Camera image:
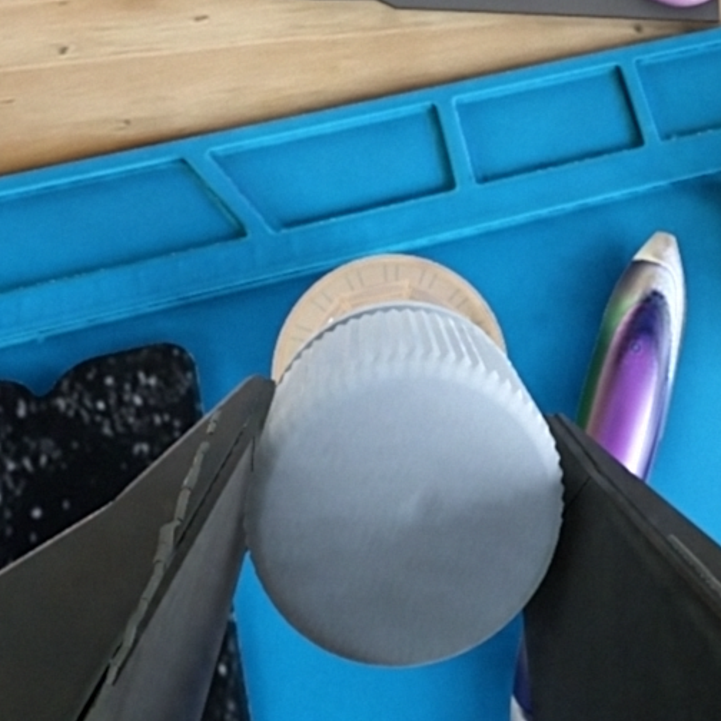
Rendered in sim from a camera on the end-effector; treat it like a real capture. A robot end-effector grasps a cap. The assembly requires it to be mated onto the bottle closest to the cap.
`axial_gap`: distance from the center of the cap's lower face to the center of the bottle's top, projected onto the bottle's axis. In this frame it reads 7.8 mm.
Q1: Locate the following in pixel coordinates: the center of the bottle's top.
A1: (391, 374)

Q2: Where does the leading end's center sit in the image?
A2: (398, 425)

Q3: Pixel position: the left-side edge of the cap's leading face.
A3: (268, 428)

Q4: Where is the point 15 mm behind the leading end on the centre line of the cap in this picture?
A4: (404, 478)

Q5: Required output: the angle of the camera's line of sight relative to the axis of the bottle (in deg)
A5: 0.9

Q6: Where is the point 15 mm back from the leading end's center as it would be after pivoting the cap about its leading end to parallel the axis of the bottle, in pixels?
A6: (399, 436)

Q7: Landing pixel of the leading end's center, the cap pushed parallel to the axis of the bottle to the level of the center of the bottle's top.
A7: (397, 420)

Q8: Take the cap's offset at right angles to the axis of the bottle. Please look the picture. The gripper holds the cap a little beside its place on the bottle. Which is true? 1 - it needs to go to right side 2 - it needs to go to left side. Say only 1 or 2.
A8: 2

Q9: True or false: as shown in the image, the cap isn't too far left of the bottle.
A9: True

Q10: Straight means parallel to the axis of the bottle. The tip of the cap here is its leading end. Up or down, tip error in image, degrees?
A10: Up 16.5°

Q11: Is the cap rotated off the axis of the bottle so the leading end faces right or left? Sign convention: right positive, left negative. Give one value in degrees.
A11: -2.5

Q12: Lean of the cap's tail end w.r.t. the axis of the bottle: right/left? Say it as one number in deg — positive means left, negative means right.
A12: -2.5

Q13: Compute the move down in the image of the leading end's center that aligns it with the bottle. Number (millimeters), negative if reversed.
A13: -6

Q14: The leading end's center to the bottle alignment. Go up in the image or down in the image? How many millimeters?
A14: 6 mm up

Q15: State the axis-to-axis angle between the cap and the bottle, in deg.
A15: 16.7
